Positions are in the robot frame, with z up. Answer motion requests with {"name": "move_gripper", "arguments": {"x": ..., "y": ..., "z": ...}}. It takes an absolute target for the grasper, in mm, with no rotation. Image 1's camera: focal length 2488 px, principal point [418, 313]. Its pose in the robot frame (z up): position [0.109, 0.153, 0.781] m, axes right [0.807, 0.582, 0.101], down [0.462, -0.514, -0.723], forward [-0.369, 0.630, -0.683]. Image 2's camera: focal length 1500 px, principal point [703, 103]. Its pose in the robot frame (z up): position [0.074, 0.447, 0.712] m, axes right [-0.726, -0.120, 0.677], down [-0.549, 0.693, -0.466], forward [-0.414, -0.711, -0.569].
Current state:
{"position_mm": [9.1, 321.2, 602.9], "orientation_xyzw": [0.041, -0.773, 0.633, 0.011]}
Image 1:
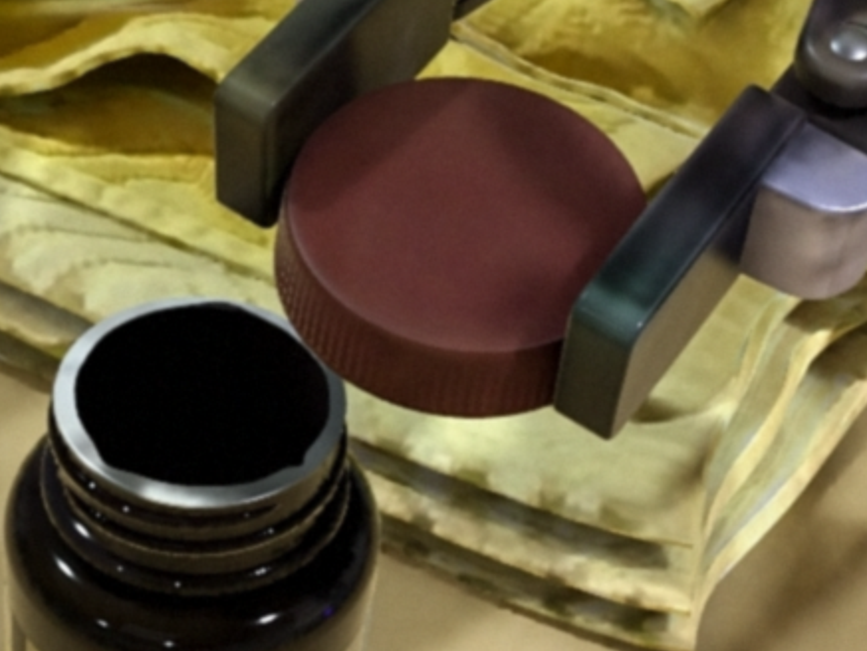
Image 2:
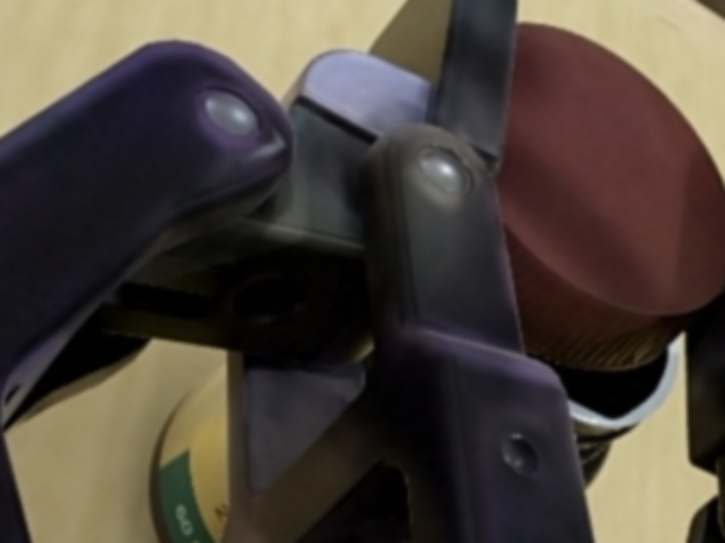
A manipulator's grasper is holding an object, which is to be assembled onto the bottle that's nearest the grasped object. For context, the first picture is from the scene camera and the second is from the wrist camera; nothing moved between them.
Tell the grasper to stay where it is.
{"name": "move_gripper", "arguments": {"x": 9.1, "y": 321.2, "z": 602.9}}
